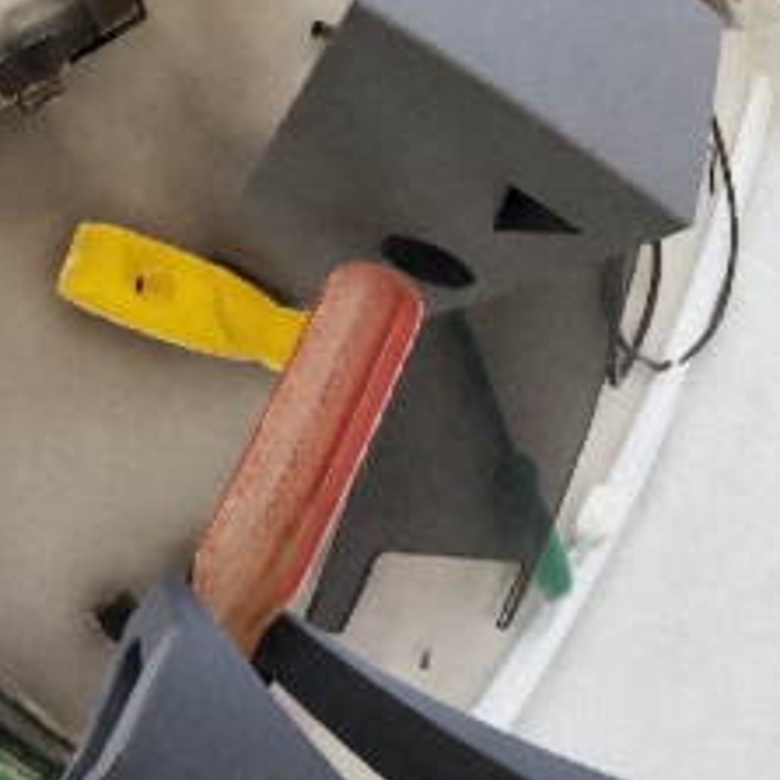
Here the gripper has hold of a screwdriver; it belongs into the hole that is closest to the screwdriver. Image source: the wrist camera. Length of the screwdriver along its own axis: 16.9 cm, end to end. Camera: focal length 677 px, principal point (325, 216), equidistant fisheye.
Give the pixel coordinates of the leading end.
(386, 272)
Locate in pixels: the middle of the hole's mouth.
(425, 263)
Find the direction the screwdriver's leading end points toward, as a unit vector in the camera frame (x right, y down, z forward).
[0.41, -0.83, 0.37]
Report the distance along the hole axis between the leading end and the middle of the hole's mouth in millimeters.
5.8 mm
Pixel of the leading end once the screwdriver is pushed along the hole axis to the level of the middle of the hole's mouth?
(398, 245)
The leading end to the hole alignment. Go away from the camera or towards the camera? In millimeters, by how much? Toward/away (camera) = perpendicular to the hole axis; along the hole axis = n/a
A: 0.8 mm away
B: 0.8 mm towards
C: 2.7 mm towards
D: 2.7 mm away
D
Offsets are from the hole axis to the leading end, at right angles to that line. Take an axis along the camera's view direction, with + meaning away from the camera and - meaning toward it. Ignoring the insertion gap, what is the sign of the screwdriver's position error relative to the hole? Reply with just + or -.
-
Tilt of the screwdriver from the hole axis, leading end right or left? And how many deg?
1 degree left
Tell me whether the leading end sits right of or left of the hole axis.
left
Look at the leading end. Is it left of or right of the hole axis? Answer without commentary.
left
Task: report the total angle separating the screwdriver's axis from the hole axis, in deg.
1
